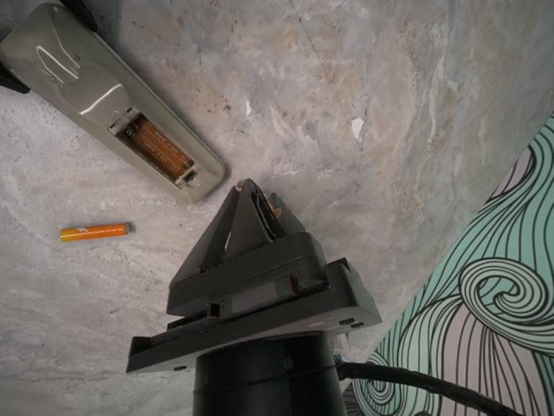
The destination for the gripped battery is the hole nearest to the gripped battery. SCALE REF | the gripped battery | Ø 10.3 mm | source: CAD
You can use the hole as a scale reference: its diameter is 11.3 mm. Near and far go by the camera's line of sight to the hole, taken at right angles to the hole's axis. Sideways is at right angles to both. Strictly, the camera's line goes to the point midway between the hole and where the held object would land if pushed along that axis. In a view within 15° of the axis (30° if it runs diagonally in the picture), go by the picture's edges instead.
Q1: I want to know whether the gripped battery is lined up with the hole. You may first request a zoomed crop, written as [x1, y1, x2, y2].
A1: [210, 160, 310, 260]
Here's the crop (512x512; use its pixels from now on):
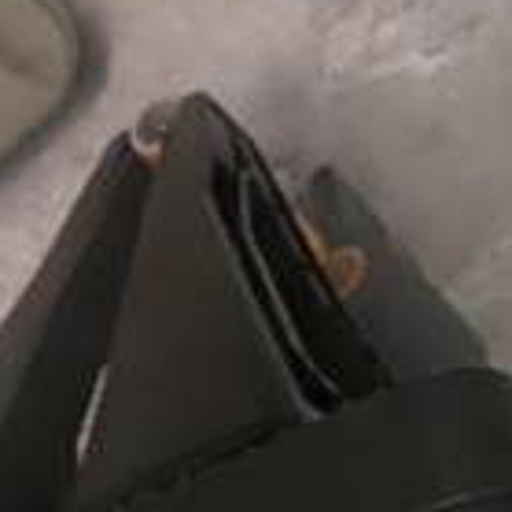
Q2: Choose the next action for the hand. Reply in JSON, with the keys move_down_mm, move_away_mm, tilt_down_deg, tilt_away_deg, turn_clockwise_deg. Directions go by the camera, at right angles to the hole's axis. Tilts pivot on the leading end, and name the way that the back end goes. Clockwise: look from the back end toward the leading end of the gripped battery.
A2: {"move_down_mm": -2.1, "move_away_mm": -0.1, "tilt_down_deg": 0, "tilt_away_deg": 18, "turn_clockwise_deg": 0}
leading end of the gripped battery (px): [300, 261]
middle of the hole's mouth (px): [333, 276]
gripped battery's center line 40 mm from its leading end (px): [171, 134]
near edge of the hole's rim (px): [346, 289]
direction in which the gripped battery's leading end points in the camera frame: [0.43, 0.46, 0.78]
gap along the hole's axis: 7 mm
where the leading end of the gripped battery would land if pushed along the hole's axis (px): [325, 285]
